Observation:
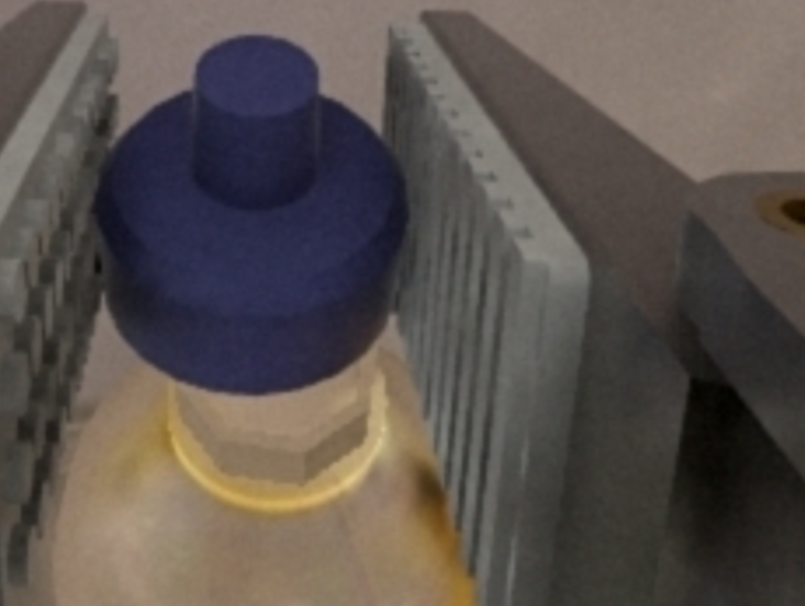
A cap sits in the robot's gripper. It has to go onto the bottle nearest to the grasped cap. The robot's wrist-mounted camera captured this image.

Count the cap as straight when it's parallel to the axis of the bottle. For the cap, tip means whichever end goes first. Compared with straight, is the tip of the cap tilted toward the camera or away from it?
The tip is tilted 4° toward the camera.
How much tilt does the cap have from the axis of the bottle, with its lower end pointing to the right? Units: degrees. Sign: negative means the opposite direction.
-1
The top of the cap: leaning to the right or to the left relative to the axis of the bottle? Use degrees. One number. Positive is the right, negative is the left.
1
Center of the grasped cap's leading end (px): (250, 271)
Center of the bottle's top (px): (278, 358)
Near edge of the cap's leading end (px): (248, 396)
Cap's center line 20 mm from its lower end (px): (256, 95)
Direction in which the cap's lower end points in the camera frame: [-0.04, 0.70, 0.71]
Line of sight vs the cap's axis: 40°
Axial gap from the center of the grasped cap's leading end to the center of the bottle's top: 14.9 mm
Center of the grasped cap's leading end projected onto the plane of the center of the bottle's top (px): (251, 363)
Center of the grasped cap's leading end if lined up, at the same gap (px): (280, 267)
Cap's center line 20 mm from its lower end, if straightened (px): (248, 109)
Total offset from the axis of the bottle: 2.6 mm
